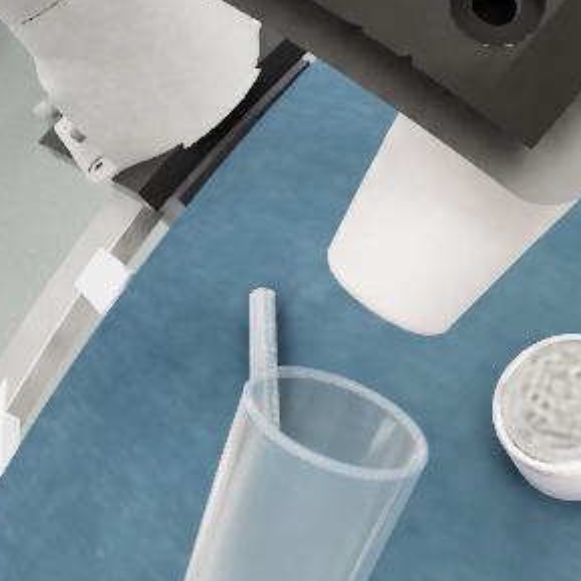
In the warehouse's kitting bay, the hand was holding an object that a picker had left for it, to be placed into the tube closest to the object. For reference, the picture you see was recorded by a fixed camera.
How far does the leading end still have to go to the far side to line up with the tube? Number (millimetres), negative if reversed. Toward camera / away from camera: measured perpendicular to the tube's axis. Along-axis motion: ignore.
-5.2

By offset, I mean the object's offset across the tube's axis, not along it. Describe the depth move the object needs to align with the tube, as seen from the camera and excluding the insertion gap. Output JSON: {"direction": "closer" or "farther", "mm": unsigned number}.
{"direction": "closer", "mm": 5.2}

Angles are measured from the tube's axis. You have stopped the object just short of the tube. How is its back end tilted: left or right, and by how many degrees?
Right, 11°

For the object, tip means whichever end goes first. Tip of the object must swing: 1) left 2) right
2

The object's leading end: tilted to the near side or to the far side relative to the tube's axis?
Far side

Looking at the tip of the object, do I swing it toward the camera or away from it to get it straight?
Toward
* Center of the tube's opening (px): [339, 414]
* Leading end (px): [385, 292]
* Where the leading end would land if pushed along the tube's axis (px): [342, 394]
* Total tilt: 11 deg
